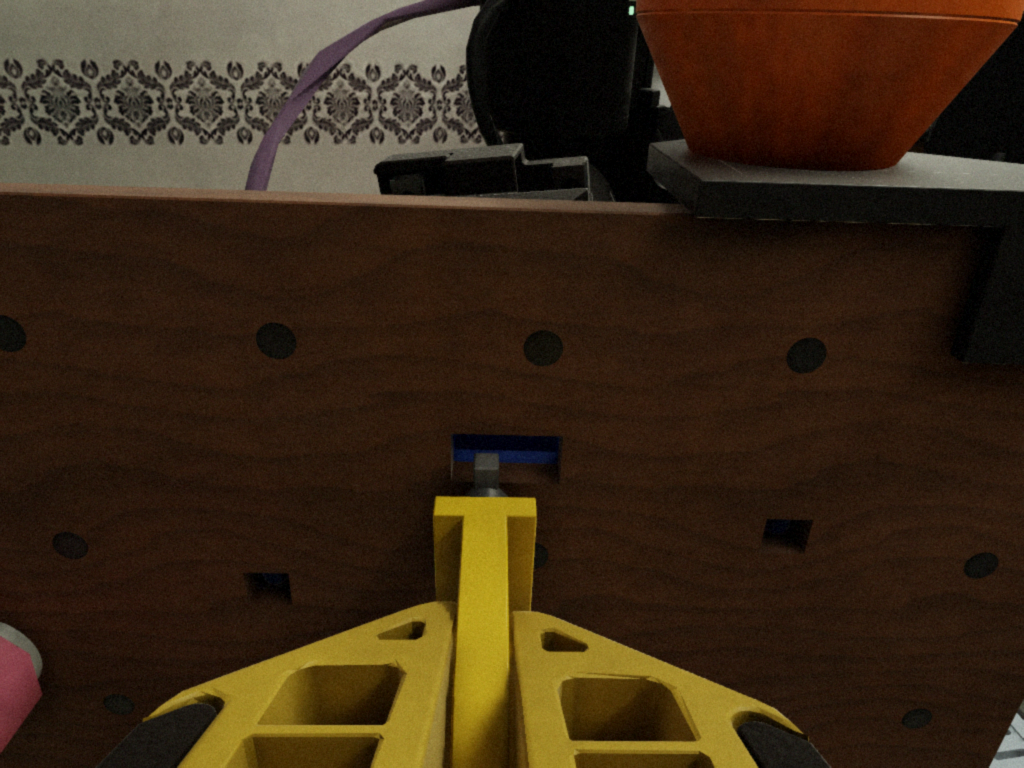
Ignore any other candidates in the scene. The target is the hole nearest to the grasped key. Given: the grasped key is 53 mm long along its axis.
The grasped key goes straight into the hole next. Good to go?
Not yet. Swing the grasped key's rear end 6 degrees nearer to the camera, pivoting on its leading end. Shift the grasped key 3.2 mm to the right and 5.3 mm nearer to the camera. Then guide it straight in.
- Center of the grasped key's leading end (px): (485, 490)
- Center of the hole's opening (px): (506, 459)
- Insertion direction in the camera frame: [-0.01, -0.46, 0.89]
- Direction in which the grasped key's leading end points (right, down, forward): [-0.02, -0.54, 0.84]
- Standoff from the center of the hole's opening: 1.5 mm
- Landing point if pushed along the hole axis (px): (486, 485)
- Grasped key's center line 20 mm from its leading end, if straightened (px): (482, 574)
